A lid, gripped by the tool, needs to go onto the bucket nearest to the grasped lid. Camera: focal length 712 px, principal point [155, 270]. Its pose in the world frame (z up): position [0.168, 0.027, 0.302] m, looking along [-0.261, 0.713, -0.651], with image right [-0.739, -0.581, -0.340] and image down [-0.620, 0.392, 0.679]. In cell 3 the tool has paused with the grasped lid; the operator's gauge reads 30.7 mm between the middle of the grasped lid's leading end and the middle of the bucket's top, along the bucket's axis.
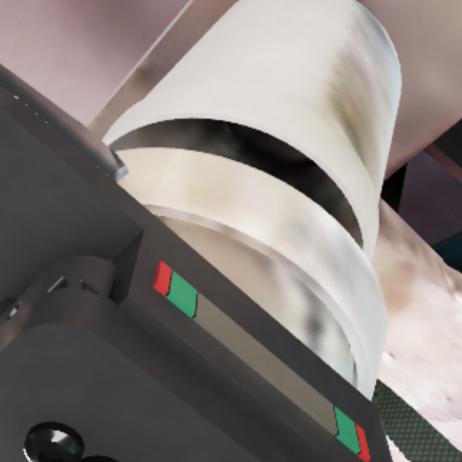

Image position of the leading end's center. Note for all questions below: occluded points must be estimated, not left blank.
[188, 299]
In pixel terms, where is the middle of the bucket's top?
[209, 244]
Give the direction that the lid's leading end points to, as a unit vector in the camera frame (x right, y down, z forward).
[0.34, -0.69, 0.64]
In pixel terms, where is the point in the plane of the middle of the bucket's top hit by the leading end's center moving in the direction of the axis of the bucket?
[221, 225]
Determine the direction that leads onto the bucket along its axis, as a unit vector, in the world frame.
[0.00, 0.00, -1.00]
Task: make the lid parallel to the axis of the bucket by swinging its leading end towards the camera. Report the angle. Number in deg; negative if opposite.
-1
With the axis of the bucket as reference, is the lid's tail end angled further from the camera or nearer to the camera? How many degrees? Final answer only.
Further, 1°
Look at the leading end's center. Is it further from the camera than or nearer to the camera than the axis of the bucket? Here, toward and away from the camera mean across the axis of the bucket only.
Nearer
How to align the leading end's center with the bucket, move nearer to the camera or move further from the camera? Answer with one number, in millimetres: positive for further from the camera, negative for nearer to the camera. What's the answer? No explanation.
9.1
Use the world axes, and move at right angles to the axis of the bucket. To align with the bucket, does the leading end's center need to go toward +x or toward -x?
-x
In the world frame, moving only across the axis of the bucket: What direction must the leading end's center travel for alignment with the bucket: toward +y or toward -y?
+y
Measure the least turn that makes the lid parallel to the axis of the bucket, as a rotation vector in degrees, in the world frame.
[1, 1, 0]
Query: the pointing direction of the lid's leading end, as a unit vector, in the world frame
[0.01, -0.02, -1.00]
